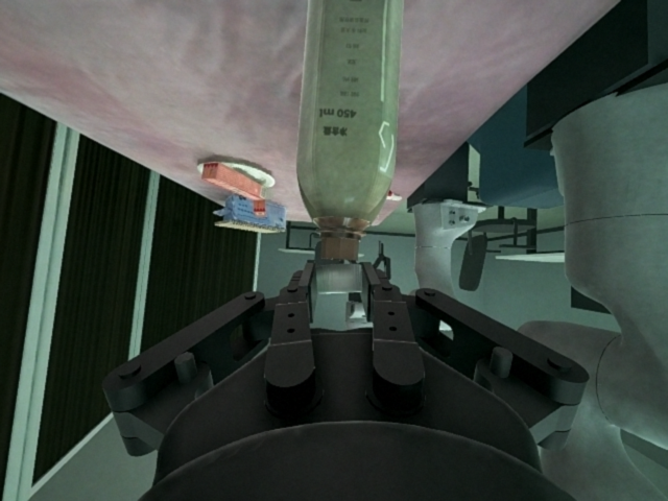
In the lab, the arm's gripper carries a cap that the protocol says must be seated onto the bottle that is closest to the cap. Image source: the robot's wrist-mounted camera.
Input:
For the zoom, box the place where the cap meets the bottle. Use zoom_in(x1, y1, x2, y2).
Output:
zoom_in(290, 220, 400, 330)
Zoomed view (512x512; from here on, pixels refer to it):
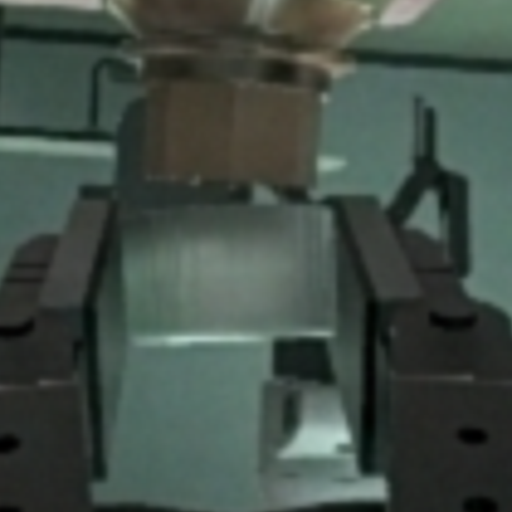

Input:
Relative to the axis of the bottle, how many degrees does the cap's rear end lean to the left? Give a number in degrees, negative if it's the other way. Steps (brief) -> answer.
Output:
Leading end at [227, 216]
10 mm back along its center line: [231, 291]
If it were straight, that would be at [222, 290]
The difference has a component of 8.3 px to the right
At about 7.45 px/mm, that's 8.3 / 7.45 = 1.1 mm
Its rear end leans asin(1.1 / 10) = 6° that way, so its leading end points to the left
So: -6

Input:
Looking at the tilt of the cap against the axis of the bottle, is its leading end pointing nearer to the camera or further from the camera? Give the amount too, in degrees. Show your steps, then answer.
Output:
If it were straight, the cap would be seen about 90° from end-on
It's seen about 84° from end-on
Its rear end leans 90 - 84 = 6° nearer to the camera, so its leading end points further from the camera
So: 6 degrees further
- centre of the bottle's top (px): [229, 183]
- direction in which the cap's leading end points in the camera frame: [-0.04, -0.98, 0.18]
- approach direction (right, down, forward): [0.07, -1.00, 0.06]
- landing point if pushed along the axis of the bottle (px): [229, 184]
